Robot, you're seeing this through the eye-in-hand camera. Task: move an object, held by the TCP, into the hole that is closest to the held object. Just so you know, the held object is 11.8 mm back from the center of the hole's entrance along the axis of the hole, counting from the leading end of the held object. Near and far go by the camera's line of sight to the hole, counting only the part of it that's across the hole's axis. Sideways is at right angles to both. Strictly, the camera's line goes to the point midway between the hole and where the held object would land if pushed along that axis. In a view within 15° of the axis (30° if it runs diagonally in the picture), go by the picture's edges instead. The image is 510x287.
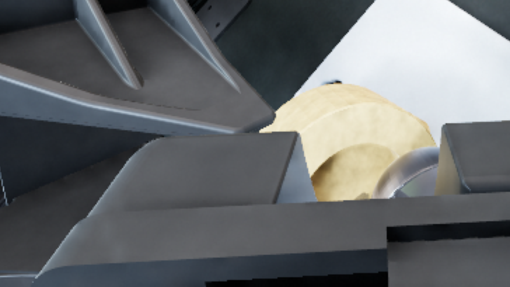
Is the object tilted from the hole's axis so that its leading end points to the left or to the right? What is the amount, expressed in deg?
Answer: right, 13.9°
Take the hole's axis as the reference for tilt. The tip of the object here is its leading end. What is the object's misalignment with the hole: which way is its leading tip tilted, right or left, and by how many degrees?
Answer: Right, 13.9 degrees
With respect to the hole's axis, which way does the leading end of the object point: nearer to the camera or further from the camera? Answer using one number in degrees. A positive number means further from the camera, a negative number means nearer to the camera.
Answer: -7.4
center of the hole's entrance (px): (358, 206)
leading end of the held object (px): (411, 173)
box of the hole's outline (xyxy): [296, 143, 413, 270]
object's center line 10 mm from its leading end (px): (421, 191)
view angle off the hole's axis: 36.3°
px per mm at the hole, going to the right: 2.6
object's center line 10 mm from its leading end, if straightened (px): (424, 184)
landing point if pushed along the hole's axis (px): (398, 161)
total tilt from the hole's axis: 15.7°
